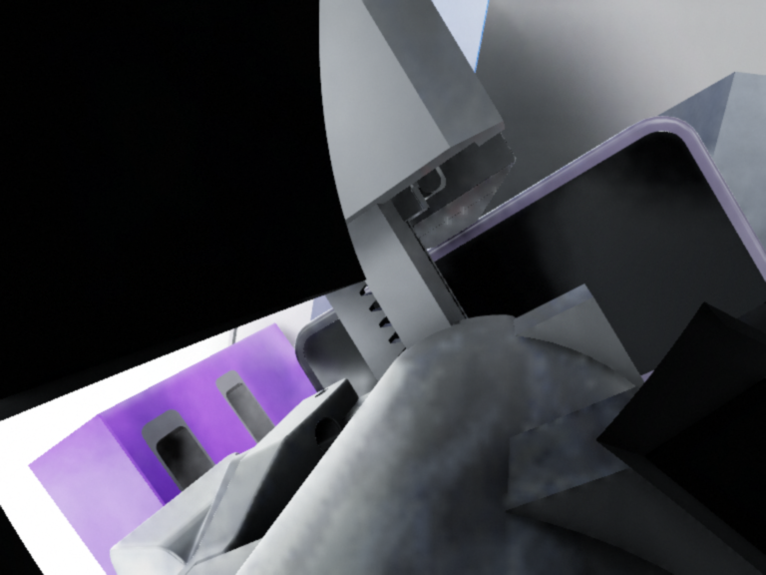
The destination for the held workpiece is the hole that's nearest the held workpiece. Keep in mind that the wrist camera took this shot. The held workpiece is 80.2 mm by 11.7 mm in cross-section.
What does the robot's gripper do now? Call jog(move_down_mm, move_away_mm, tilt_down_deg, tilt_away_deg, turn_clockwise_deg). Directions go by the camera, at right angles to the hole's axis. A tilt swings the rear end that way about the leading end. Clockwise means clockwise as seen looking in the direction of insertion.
jog(7.7, 0.2, -5, 7, 0)
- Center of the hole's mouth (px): (289, 466)
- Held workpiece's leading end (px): (336, 414)
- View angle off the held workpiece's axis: 60°
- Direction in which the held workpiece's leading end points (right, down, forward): [-0.82, 0.49, 0.30]
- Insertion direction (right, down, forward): [-0.81, 0.56, 0.16]
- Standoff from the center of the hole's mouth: 31.2 mm
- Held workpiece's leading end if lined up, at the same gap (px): (346, 430)
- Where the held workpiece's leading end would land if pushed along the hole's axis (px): (280, 451)
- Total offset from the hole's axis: 7.7 mm
